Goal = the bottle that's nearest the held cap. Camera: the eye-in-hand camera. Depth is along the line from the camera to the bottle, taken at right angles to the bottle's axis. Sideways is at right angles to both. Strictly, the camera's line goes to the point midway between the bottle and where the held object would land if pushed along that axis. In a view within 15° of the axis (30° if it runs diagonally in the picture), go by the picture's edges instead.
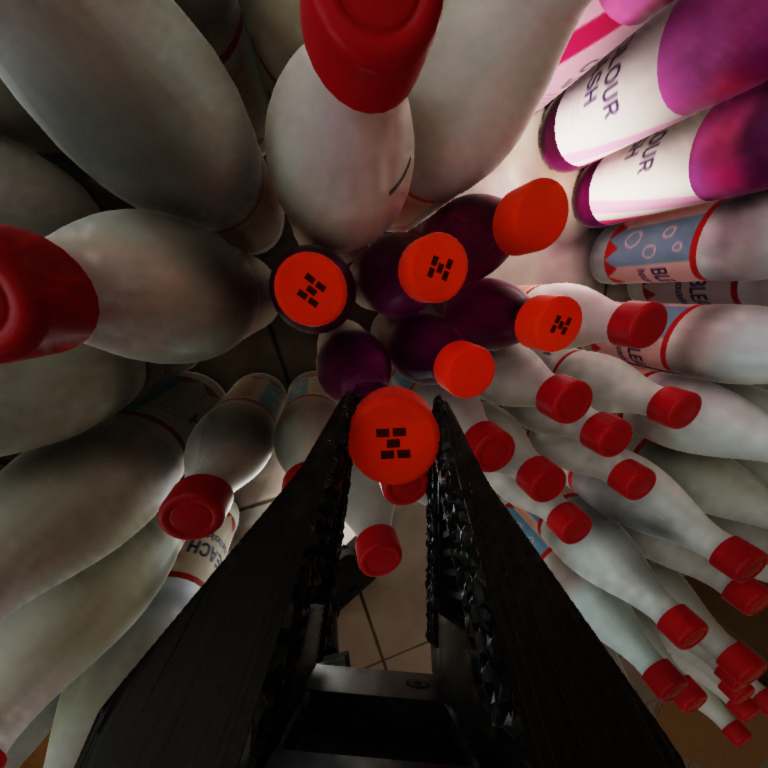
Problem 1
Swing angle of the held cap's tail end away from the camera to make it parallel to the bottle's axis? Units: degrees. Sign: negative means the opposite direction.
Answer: 15
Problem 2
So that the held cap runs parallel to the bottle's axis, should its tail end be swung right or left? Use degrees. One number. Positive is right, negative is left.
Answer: 9
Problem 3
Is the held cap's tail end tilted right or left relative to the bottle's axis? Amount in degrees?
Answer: Left, 9 degrees
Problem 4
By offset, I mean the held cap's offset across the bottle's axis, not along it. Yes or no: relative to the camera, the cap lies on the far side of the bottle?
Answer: No
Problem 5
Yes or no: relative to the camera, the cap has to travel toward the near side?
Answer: No
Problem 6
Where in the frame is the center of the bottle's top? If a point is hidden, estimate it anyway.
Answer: x=370, y=401
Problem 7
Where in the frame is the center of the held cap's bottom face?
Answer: x=392, y=427
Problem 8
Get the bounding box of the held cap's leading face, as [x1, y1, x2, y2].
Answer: [351, 386, 434, 466]
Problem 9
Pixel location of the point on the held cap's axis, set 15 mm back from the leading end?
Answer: x=393, y=442
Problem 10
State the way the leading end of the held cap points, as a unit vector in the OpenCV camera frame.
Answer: [0.02, -0.15, 0.99]
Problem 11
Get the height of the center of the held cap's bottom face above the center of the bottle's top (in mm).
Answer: 38.0 mm
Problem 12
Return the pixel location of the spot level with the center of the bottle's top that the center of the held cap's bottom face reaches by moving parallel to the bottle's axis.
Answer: x=373, y=391
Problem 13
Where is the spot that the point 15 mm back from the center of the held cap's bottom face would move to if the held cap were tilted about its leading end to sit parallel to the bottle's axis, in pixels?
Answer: x=405, y=449
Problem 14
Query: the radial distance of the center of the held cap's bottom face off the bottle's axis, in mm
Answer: 5.3 mm
